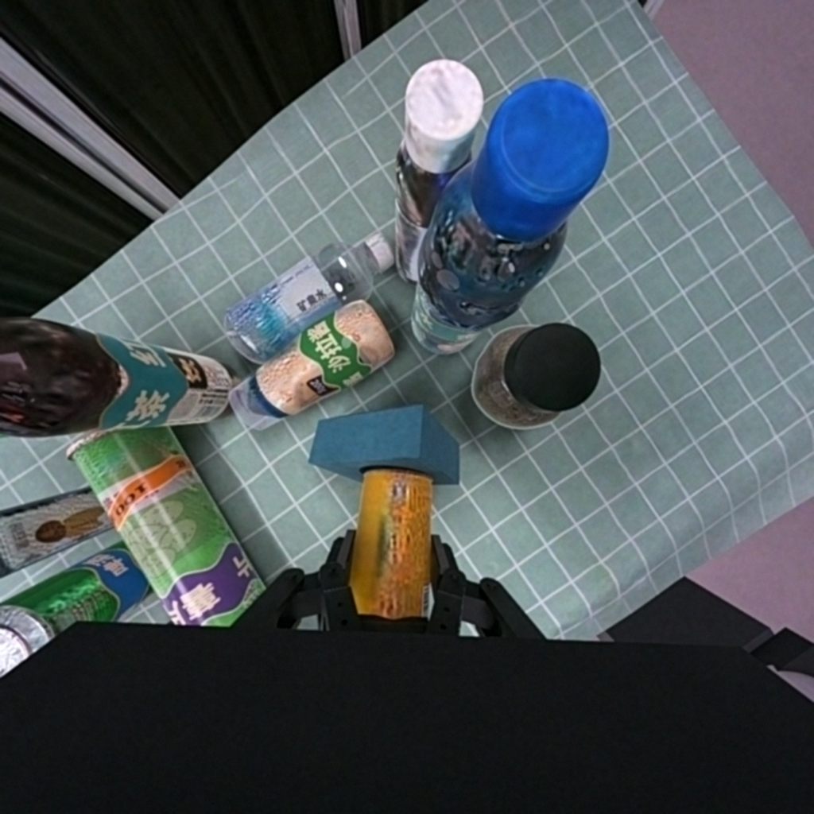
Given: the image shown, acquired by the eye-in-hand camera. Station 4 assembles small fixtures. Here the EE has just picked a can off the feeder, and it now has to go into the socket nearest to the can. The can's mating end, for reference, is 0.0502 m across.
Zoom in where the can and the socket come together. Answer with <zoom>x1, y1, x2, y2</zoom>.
<zoom>310, 440, 550, 680</zoom>
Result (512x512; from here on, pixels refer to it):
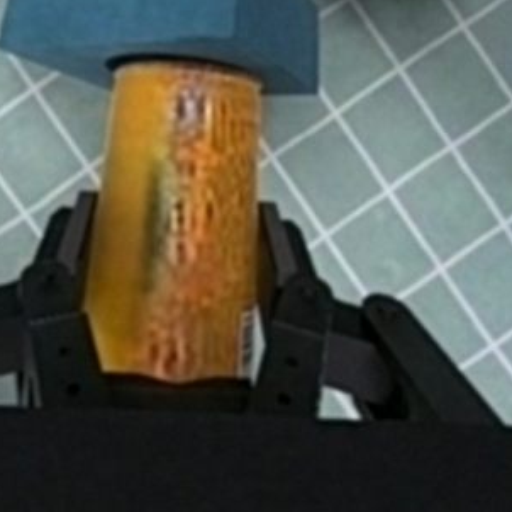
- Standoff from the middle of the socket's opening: 1.4 mm
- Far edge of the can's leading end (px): (186, 90)
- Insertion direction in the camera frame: [0.09, -0.89, 0.44]
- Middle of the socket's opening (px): (179, 73)
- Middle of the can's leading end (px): (188, 78)

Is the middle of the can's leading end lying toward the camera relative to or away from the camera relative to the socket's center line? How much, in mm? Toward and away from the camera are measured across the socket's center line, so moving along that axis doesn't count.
Hard to tell from this view: somewhere between 4.0 mm toward and 7.0 mm away. I'd look again from closer, or from another side.

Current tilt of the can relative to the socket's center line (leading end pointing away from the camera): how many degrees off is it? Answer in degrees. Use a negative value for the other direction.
-1
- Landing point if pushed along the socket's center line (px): (188, 73)
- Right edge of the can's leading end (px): (261, 84)
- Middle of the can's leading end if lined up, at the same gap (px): (179, 77)
